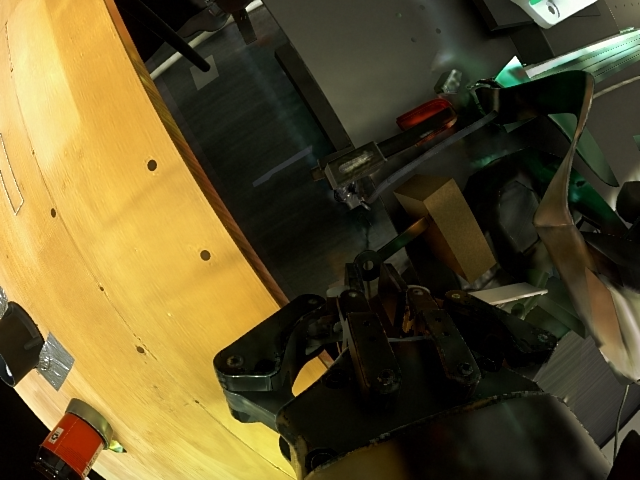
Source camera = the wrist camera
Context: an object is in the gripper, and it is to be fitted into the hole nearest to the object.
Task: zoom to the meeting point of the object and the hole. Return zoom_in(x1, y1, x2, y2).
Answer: zoom_in(370, 180, 470, 280)
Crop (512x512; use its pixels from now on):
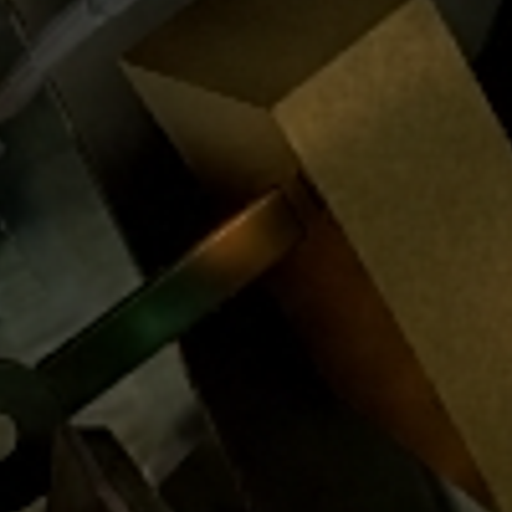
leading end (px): (295, 209)
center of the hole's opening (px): (310, 193)
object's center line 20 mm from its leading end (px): (164, 311)
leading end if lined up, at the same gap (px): (298, 202)
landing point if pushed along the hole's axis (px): (307, 199)
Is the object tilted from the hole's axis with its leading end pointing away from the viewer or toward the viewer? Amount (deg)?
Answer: 0°
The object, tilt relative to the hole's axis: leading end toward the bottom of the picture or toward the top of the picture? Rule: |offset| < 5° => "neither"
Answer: neither
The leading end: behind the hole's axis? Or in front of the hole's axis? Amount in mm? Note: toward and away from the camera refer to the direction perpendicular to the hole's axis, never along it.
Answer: Can't tell exactly from this view: somewhere between 1.0 mm behind and 13.0 mm behind. I'd look again from closer, or from another side.
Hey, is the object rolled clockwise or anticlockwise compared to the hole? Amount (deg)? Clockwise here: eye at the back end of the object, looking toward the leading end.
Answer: Hard to tell from this view: probably between 15° clockwise and 20° anticlockwise. A closer look or another angle would help.
